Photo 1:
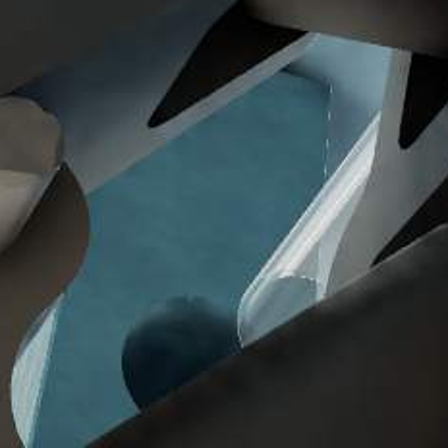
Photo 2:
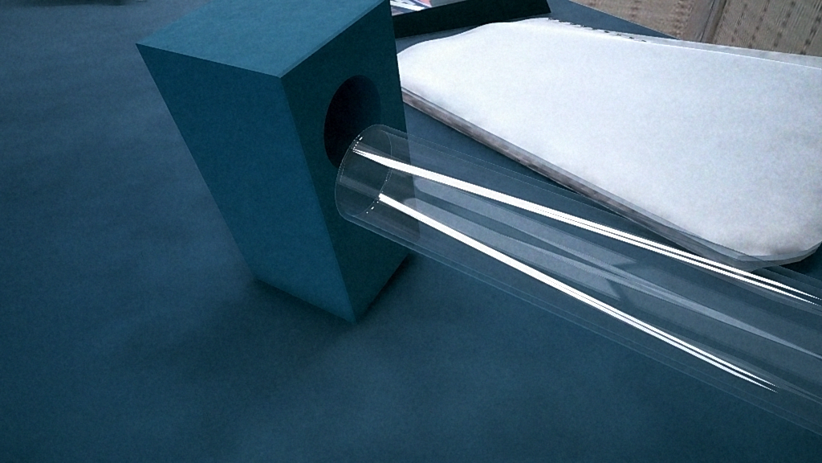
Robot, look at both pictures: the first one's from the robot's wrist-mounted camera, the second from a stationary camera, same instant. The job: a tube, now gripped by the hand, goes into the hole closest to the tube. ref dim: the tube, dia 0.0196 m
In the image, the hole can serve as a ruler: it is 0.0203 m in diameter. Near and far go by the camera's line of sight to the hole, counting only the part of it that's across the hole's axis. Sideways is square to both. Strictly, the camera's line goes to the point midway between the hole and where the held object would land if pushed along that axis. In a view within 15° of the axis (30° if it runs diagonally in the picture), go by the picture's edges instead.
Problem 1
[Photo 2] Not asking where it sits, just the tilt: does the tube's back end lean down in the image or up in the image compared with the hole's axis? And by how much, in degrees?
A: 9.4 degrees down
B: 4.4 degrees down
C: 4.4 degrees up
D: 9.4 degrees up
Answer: B
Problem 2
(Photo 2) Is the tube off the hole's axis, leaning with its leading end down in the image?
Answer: no
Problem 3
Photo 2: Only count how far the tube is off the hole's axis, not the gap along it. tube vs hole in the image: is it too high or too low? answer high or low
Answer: low
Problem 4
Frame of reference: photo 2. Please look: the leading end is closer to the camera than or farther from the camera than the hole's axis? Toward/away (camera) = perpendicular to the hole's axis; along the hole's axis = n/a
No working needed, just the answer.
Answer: closer
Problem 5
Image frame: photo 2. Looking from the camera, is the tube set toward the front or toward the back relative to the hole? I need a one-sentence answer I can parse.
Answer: It is set toward the front.
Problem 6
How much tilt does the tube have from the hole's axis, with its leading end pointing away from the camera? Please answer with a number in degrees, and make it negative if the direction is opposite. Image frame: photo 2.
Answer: -2.0
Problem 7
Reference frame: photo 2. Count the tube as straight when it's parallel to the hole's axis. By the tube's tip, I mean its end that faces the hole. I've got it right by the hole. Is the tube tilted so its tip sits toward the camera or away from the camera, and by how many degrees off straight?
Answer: Tip toward the camera, 2.0°
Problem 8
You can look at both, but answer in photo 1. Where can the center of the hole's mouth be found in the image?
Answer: [198, 365]
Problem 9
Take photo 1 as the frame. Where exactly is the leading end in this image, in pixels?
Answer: [305, 334]
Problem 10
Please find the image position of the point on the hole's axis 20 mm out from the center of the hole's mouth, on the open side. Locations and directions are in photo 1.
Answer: [257, 290]
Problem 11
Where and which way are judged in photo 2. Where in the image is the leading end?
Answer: [365, 172]
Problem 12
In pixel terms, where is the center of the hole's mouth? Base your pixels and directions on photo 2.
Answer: [354, 124]
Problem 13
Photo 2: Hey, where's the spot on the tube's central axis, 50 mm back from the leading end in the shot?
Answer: [623, 277]
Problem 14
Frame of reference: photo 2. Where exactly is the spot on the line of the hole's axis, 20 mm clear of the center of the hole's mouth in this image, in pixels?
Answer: [437, 146]
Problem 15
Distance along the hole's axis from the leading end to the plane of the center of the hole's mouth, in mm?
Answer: 9.8 mm
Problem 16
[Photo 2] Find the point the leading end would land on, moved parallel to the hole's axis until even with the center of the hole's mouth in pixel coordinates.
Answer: [325, 160]
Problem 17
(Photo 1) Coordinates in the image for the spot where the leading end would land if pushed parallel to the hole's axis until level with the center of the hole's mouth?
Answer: [276, 369]
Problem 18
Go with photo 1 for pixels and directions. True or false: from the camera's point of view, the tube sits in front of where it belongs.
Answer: False
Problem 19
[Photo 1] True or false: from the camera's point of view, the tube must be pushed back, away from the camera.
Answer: False
